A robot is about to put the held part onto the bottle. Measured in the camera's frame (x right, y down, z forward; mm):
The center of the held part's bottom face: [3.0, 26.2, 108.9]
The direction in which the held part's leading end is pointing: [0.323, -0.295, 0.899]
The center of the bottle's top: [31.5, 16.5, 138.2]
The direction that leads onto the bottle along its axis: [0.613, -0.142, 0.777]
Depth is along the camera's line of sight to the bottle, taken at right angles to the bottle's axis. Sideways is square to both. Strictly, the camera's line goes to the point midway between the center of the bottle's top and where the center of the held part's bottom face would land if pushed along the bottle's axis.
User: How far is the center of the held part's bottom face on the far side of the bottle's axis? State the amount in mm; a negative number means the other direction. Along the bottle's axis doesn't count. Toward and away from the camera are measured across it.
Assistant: 5.6
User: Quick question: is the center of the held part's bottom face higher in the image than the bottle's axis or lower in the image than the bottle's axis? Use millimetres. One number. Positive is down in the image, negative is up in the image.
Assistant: 1.2
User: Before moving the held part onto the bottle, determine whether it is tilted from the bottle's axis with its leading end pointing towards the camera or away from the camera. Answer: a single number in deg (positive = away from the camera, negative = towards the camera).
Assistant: 11
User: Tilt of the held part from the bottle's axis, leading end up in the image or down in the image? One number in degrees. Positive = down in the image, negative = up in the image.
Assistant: -17
